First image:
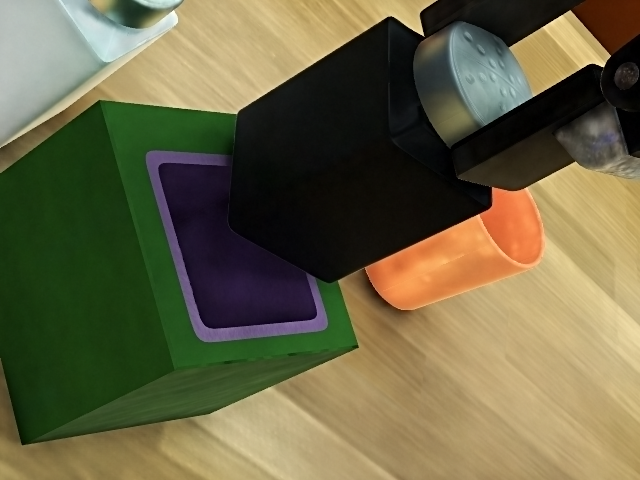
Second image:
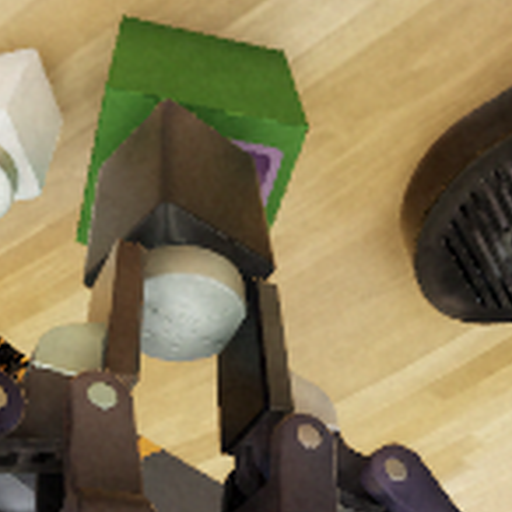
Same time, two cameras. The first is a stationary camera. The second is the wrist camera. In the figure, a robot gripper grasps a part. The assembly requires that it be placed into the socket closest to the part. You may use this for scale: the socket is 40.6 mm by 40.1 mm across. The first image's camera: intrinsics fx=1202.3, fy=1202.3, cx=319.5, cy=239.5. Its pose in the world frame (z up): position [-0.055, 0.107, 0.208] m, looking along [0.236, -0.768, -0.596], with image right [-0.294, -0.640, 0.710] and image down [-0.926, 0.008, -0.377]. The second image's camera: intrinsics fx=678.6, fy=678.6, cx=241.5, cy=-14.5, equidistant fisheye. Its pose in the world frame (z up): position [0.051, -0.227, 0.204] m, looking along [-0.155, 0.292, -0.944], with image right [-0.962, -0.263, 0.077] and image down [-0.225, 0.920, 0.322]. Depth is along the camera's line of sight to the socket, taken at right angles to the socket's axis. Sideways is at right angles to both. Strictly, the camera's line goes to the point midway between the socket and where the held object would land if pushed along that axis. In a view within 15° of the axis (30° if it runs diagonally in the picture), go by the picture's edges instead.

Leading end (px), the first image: [281, 199]
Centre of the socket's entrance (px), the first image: [240, 243]
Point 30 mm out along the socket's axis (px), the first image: [331, 192]
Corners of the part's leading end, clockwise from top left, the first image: [233, 108], [333, 171], [329, 289], [222, 230]
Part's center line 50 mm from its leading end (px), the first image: [439, 112]
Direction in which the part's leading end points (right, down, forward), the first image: [-0.71, 0.36, 0.60]
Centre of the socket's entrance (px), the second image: [195, 194]
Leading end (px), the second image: [176, 164]
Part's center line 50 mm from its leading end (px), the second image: [178, 277]
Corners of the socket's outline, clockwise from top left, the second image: [146, 130], [273, 155], [240, 249], [123, 229]
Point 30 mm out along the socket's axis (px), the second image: [198, 255]
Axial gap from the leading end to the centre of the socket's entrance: 5.1 mm
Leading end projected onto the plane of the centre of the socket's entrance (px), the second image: [176, 155]
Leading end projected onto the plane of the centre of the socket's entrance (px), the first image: [267, 207]
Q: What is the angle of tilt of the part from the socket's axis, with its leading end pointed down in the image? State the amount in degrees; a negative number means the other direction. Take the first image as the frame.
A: -1
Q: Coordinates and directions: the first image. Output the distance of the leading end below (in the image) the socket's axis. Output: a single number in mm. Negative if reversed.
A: -4.4
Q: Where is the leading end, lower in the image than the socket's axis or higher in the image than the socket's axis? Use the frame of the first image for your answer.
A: Higher
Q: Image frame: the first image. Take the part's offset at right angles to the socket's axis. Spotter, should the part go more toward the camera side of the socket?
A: Yes
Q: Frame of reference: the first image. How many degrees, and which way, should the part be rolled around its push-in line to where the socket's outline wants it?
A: 26° counterclockwise.
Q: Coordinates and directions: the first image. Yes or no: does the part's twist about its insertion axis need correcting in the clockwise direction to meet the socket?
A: No
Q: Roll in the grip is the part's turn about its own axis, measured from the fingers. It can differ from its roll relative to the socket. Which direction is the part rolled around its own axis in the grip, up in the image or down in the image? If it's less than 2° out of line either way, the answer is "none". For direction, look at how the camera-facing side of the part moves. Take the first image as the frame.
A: Up
